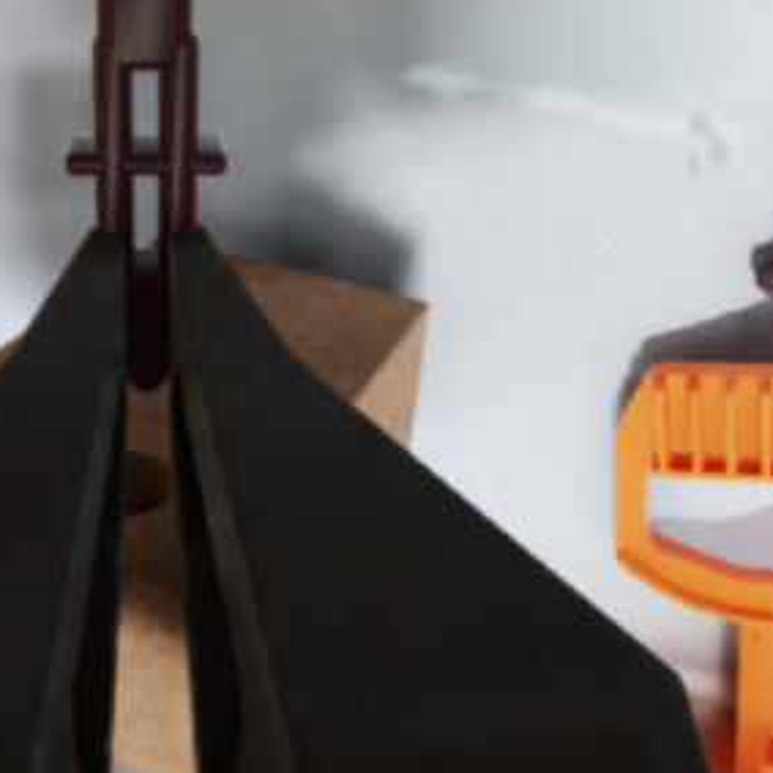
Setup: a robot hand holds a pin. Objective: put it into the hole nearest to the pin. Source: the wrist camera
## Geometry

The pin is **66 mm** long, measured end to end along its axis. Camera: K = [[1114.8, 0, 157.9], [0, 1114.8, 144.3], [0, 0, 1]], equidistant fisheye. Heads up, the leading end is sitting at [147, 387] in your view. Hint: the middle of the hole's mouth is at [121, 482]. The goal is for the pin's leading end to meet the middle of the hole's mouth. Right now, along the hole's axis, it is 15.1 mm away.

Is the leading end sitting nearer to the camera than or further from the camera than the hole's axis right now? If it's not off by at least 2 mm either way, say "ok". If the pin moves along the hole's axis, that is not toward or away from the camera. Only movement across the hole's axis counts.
Nearer

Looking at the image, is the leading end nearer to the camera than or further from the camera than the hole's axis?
Nearer

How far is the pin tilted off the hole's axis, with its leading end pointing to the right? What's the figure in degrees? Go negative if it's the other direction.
1

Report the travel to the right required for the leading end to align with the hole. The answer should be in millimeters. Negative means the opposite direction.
-2.9
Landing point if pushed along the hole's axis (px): [146, 496]
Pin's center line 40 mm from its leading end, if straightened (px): [149, 25]
